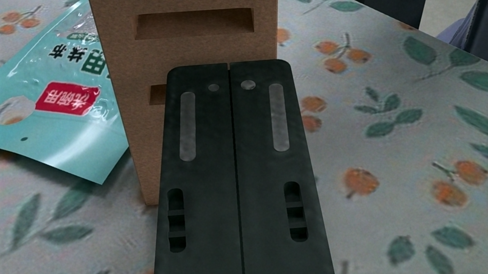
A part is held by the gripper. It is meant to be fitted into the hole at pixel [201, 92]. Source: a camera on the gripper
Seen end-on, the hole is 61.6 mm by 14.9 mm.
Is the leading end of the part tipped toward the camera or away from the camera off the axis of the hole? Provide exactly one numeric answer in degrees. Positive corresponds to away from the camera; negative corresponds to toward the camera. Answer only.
0

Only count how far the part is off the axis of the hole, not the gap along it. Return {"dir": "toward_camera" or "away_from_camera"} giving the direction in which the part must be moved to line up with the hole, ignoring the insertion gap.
{"dir": "away_from_camera"}

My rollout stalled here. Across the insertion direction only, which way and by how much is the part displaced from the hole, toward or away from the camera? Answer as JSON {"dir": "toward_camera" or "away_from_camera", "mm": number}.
{"dir": "toward_camera", "mm": 26.1}
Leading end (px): (229, 73)
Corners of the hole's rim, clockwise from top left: (144, 85), (255, 78), (255, 98), (149, 105)
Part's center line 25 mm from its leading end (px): (231, 105)
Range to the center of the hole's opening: 29.2 cm
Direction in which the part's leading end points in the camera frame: [-0.07, -0.71, 0.70]
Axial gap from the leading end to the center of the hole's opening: 17.2 mm
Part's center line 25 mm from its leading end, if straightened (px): (231, 105)
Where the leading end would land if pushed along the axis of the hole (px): (227, 53)
